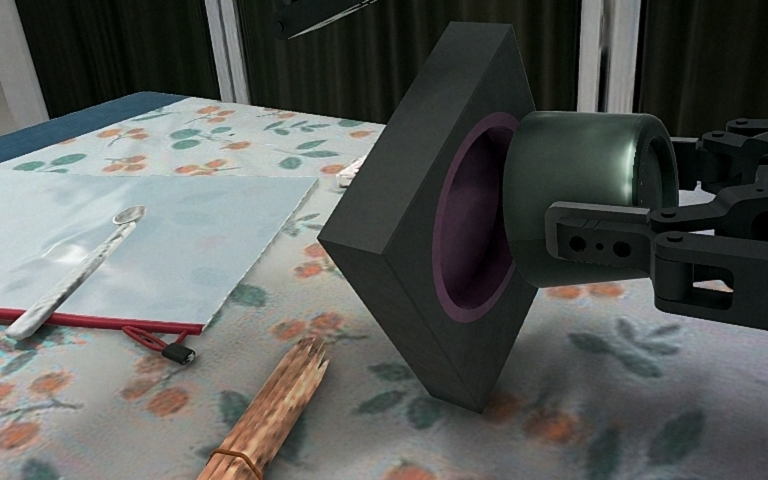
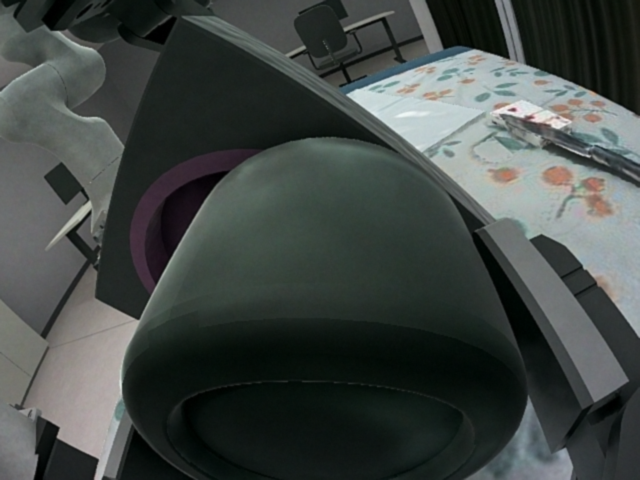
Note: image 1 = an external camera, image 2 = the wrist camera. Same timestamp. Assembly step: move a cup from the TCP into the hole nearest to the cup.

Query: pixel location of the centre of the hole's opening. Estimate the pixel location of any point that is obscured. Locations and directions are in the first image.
(487, 219)
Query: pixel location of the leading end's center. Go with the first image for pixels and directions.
(542, 199)
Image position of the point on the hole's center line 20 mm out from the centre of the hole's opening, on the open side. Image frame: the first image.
(531, 228)
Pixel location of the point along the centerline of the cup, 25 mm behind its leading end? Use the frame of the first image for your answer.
(598, 197)
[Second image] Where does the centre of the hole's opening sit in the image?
(257, 280)
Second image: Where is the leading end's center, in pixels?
(328, 285)
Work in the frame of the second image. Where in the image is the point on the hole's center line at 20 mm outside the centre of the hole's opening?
(248, 329)
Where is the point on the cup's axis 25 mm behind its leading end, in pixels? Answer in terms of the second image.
(325, 355)
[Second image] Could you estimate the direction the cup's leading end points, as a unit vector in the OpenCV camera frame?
[0.05, -0.46, 0.89]
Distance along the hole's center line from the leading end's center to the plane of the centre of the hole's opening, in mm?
13.6 mm
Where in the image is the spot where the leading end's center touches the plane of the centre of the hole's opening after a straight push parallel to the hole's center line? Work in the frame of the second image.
(327, 252)
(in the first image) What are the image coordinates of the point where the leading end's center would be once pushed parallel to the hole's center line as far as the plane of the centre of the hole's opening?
(514, 194)
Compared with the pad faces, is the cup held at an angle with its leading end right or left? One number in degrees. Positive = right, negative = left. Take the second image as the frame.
0
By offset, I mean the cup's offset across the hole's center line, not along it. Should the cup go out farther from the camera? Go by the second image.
Yes
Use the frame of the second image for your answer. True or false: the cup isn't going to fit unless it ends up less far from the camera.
False
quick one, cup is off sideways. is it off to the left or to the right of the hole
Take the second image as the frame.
to the right
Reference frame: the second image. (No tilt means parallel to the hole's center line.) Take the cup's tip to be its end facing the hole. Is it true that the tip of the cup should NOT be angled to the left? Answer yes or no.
no
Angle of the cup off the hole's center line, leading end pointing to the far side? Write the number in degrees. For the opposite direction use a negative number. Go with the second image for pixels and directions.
+11
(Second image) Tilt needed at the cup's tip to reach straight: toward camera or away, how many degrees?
Toward, 11°
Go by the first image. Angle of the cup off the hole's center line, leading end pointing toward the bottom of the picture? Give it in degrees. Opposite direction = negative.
+11
